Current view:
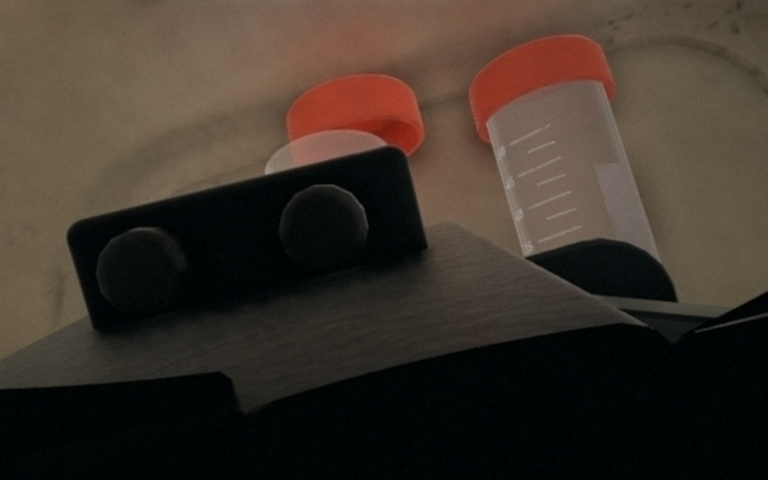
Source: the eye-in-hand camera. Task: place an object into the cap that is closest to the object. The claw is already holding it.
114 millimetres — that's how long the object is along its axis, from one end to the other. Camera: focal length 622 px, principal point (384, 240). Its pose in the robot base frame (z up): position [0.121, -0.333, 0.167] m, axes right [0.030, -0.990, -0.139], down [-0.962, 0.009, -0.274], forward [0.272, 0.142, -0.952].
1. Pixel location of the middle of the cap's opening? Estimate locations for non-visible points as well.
(359, 149)
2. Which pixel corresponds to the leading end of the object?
(328, 166)
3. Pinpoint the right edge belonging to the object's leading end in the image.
(390, 153)
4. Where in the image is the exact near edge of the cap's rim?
(355, 121)
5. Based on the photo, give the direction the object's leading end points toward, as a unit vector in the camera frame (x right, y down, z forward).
[-0.21, -0.90, 0.38]
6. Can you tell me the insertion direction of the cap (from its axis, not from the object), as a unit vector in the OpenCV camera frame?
[-0.21, -0.94, 0.27]
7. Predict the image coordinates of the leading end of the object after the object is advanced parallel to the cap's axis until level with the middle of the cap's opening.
(322, 133)
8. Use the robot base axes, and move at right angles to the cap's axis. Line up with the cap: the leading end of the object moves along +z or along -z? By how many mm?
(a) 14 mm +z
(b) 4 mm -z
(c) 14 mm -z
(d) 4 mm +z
c
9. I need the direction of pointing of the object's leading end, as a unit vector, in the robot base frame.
[0.96, 0.25, -0.09]
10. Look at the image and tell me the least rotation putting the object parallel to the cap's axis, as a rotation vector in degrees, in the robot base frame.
[2, -7, -1]
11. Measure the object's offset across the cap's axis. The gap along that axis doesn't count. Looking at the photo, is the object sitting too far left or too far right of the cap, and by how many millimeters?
Too far left, 8 mm
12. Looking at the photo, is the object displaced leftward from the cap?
Yes
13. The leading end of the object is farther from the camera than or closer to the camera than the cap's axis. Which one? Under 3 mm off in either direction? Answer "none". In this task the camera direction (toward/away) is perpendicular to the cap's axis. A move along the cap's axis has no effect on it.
Closer
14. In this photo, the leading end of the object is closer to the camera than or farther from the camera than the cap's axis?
Closer
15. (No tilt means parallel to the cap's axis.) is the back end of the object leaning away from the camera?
no
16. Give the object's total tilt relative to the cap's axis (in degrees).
7
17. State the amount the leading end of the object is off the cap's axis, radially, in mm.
16
